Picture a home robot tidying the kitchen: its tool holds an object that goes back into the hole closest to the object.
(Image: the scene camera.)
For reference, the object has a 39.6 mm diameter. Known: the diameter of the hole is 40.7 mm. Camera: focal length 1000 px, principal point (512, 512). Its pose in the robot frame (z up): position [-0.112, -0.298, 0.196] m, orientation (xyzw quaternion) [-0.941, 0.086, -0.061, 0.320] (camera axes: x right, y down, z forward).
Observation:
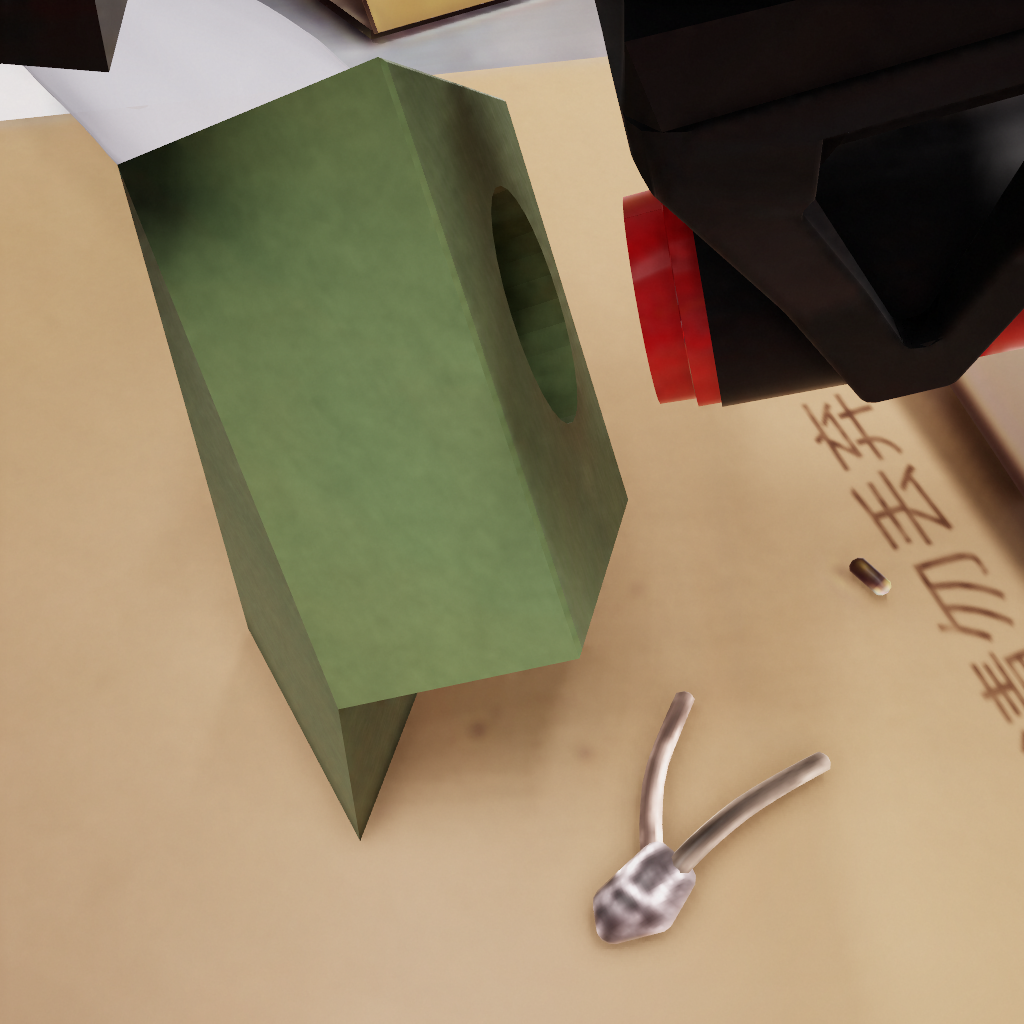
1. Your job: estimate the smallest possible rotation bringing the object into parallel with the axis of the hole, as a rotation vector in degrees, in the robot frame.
[-2, -6, 1]

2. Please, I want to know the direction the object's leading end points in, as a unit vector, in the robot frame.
[-0.92, 0.20, -0.33]

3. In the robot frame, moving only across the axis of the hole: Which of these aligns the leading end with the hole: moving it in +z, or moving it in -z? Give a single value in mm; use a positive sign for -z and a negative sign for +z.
-6

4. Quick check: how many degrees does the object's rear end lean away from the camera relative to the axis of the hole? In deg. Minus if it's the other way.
3

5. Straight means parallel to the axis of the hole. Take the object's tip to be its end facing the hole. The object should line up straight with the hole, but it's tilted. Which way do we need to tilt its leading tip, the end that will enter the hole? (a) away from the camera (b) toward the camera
a

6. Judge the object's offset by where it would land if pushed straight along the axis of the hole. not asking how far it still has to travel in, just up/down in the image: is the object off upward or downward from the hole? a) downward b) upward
a

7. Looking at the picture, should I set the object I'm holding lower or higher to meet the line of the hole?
higher

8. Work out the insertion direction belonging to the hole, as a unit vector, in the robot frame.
[-0.89, 0.17, -0.43]

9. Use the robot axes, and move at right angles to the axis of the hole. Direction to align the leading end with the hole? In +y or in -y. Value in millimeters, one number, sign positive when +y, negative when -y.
0

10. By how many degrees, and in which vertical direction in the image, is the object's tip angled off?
6° up

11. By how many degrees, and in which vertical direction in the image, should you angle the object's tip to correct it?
6° down

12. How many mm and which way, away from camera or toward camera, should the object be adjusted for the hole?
5 mm toward the camera.

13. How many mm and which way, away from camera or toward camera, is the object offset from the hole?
5 mm away from the camera.

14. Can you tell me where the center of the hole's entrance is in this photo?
(537, 306)

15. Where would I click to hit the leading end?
(643, 301)

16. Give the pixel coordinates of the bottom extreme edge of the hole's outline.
(572, 422)

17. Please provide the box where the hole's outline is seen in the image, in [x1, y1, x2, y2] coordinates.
[491, 185, 577, 423]

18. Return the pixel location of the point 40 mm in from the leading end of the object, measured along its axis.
(891, 250)

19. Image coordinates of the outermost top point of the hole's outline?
(501, 185)

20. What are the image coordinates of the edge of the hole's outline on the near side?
(510, 313)

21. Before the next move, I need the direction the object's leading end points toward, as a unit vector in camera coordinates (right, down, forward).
[-0.96, 0.16, 0.22]

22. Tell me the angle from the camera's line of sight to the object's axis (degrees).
87 degrees

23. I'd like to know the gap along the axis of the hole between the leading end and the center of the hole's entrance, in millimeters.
17 mm

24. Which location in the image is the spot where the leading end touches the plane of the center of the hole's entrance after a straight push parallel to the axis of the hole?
(550, 330)

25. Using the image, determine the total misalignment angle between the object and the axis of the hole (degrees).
6 degrees
